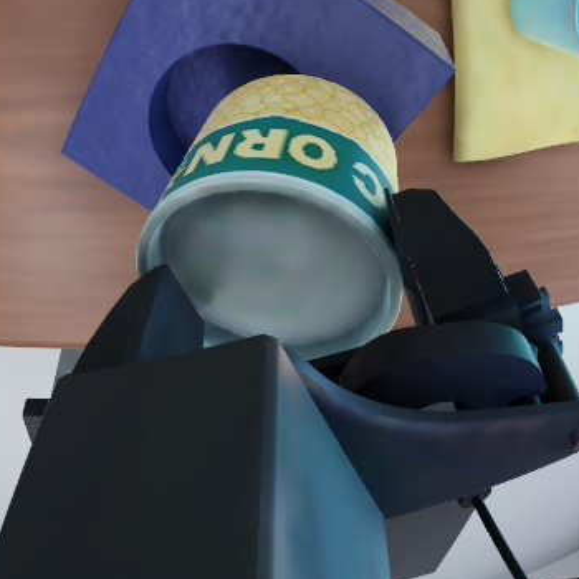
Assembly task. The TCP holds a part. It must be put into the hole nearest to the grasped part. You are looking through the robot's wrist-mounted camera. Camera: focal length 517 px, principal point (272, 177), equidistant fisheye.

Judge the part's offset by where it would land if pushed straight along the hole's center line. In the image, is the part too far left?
No
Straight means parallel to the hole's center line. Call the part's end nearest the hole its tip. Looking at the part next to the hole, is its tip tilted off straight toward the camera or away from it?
Its tip is tilted off toward the camera.
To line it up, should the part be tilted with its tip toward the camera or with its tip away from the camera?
Tilt it 2° with its tip away from the camera.
